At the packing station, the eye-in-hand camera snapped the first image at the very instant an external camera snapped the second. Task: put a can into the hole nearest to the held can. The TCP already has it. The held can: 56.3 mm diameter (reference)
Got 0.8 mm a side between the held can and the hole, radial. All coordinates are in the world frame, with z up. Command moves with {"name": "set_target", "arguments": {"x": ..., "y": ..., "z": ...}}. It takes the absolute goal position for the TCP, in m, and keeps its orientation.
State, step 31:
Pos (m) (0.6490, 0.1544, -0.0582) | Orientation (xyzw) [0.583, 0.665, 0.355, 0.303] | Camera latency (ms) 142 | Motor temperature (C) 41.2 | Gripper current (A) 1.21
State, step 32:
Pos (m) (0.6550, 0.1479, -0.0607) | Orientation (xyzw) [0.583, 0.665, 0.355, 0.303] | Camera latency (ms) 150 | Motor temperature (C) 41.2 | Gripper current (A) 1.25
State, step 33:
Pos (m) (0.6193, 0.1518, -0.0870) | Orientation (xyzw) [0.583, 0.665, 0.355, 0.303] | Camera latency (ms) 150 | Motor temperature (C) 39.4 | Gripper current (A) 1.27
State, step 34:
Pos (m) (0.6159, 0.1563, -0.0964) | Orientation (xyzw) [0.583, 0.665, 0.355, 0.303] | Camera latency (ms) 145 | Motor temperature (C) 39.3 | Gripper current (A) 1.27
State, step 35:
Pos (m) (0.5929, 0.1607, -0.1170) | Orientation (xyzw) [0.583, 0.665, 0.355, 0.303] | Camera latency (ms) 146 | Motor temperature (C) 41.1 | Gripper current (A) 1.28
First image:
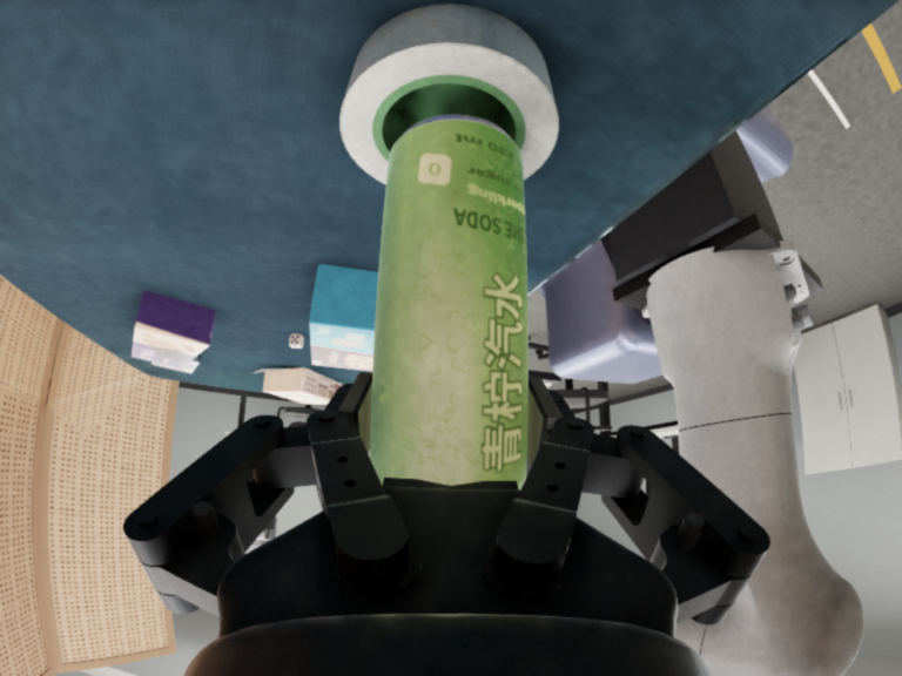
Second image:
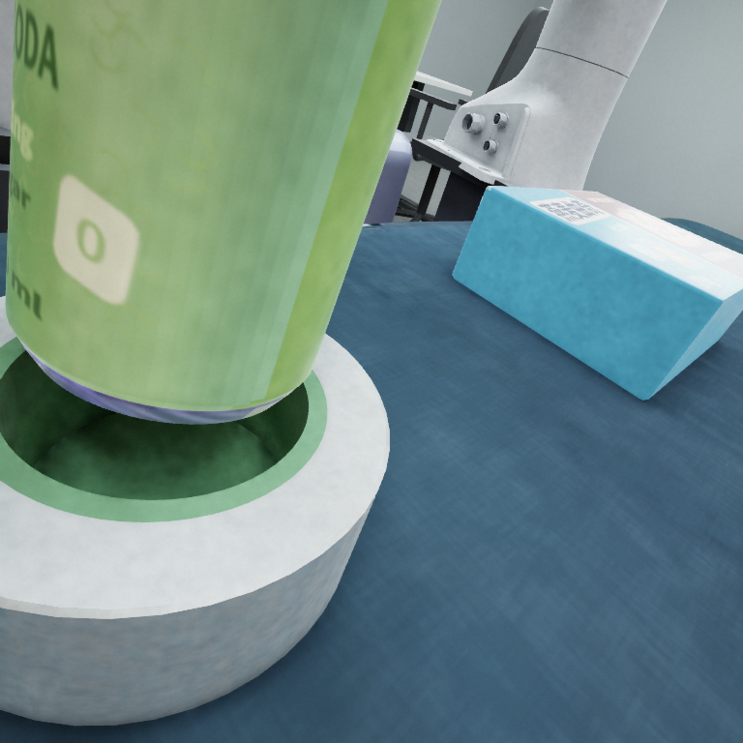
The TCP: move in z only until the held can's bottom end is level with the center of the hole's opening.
{"name": "set_target", "arguments": {"x": 0.5929, "y": 0.1607, "z": -0.1222}}

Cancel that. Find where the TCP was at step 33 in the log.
(0.6193, 0.1518, -0.0870)

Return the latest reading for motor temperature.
41.1 C

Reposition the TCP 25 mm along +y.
{"name": "set_target", "arguments": {"x": 0.5929, "y": 0.1857, "z": -0.1170}}
